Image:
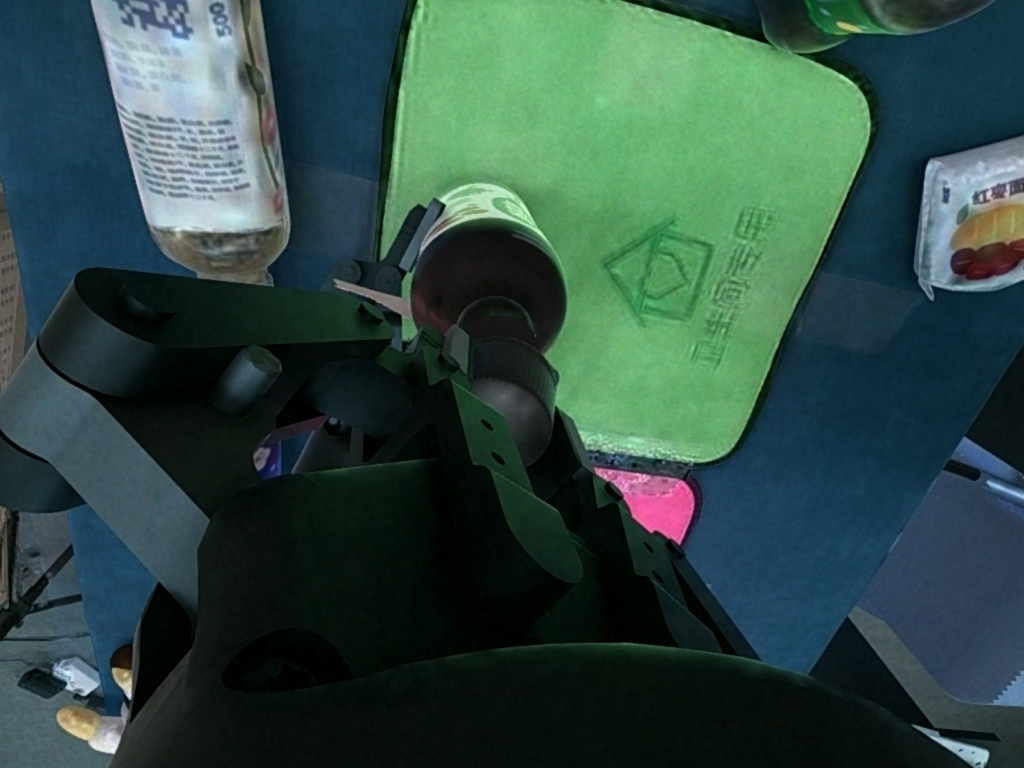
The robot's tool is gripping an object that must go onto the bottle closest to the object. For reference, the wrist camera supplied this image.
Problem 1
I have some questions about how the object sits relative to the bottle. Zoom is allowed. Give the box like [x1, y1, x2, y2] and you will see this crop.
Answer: [390, 280, 600, 490]
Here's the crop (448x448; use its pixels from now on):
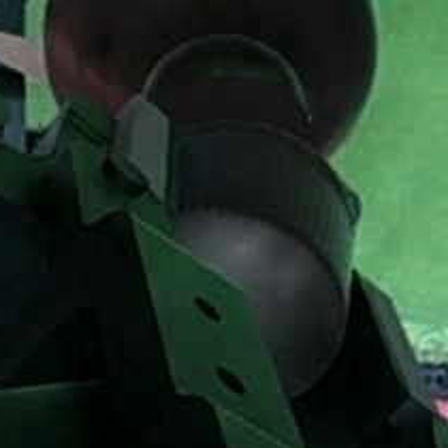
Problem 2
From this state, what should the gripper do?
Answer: Swing the object's tail end 12° to the right and 4° nearer to the camera, pivoting on its leading end. Move the object 0.6 mm nearer to the camera. Then push it straight on.
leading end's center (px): x=238, y=222
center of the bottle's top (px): x=229, y=161
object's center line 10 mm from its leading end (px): x=229, y=262
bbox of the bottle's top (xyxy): [139, 74, 319, 241]
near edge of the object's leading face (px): x=217, y=117
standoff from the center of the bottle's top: 19.8 mm
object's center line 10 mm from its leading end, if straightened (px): x=244, y=256
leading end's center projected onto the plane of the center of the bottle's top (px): x=228, y=165
